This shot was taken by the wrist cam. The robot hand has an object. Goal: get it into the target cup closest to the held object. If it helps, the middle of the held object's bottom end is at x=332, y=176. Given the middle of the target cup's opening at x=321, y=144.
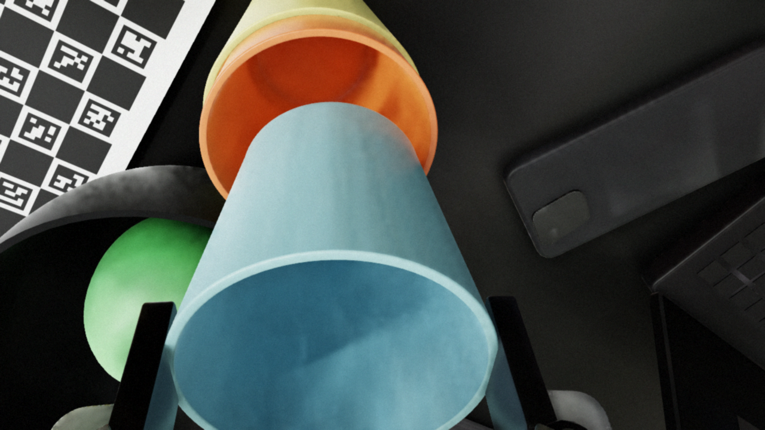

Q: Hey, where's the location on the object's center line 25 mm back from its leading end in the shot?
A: x=332, y=224
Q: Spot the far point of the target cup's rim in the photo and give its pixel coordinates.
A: x=331, y=232
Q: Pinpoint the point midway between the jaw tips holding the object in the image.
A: x=332, y=295
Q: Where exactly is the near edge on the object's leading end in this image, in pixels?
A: x=323, y=99
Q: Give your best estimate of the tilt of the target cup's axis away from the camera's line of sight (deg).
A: 30
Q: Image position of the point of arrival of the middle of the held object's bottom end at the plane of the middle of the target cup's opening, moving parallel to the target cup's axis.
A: x=331, y=169
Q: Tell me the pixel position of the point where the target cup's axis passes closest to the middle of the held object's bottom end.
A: x=322, y=151
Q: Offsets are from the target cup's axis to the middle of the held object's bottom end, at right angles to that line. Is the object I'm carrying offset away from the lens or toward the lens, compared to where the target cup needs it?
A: It's offset away from the lens.
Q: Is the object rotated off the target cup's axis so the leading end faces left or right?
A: Right
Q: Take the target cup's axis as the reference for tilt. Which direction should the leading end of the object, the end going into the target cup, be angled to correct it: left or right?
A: left
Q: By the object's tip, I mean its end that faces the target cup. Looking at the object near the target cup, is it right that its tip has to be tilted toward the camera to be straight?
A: No
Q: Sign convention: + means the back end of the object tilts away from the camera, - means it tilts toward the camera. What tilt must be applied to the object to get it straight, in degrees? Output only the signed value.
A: -2
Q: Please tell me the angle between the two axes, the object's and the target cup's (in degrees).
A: 4
